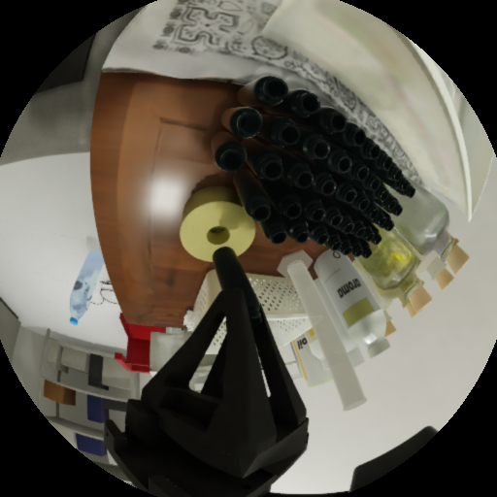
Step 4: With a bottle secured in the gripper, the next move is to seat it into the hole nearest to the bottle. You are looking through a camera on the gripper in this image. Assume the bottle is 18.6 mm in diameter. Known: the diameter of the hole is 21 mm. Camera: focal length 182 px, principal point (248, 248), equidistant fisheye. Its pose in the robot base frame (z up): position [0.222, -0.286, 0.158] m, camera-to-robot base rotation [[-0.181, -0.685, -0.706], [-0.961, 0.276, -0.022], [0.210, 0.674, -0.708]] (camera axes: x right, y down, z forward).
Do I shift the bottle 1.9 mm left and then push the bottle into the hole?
Not yet. Swing the bottle's back end 7° left and 8° farther from the camera, pivoting on its leading end. Then make that move, and guide it straight in.

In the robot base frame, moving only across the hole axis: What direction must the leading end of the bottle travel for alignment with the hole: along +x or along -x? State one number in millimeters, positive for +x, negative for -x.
-0.2

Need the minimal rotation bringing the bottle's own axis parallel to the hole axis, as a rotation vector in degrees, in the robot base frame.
[-9, -7, 0]

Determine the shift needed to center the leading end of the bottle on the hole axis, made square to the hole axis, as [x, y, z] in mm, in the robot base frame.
[-0.2, 2.0, 0.0]
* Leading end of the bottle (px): (223, 256)
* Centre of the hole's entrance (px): (218, 235)
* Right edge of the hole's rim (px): (230, 234)
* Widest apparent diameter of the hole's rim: 24 px
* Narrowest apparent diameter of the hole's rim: 18 px
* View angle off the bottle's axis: 38°
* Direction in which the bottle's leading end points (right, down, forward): [-0.33, -0.54, 0.77]
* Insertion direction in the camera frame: [-0.21, -0.67, 0.71]
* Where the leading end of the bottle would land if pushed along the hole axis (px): (220, 235)
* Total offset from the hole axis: 2.0 mm
